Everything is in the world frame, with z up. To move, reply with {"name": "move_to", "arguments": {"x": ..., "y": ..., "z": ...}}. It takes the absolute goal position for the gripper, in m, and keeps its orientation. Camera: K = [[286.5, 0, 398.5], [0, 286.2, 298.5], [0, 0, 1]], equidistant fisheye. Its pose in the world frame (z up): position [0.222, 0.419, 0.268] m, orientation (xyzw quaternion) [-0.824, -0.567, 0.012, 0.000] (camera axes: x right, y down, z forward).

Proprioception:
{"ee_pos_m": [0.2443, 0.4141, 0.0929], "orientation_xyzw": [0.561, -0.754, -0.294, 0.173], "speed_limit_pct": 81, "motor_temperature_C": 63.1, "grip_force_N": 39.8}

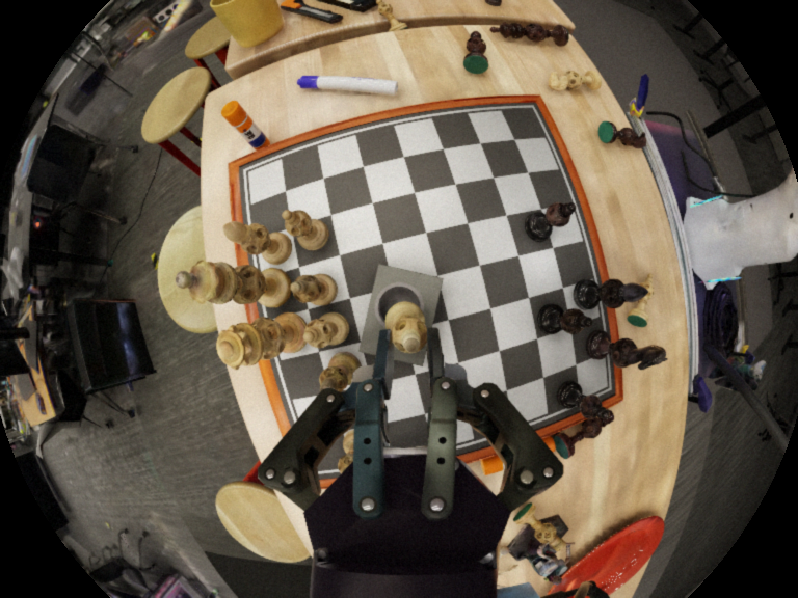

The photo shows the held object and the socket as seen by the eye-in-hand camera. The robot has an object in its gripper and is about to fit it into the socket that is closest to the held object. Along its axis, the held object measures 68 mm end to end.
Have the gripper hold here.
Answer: {"name": "move_to", "arguments": {"x": 0.2443, "y": 0.4141, "z": 0.0929}}
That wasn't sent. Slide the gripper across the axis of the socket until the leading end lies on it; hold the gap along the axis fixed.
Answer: {"name": "move_to", "arguments": {"x": 0.2340, "y": 0.4138, "z": 0.0929}}
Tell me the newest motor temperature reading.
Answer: 63.1 C
